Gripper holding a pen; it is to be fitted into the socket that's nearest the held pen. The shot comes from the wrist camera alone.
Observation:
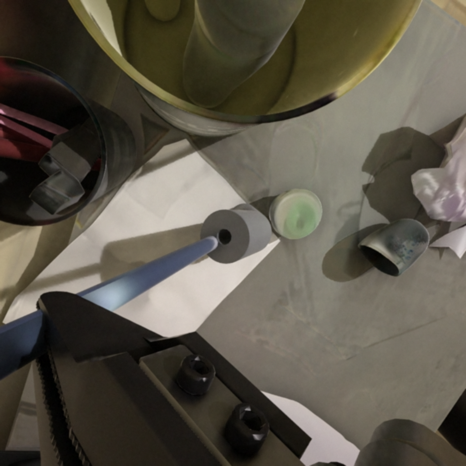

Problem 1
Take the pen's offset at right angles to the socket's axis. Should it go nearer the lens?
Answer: Yes
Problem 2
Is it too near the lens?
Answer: No
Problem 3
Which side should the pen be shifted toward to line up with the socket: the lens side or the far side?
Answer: the lens side
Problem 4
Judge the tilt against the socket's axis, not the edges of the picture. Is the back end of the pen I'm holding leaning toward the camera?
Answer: Yes.
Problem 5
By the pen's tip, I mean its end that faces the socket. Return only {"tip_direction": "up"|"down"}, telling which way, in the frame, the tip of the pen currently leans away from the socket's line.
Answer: {"tip_direction": "up"}
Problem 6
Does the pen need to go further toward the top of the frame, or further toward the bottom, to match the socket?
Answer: Further toward the top
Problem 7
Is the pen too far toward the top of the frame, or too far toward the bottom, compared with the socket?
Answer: Too far toward the bottom
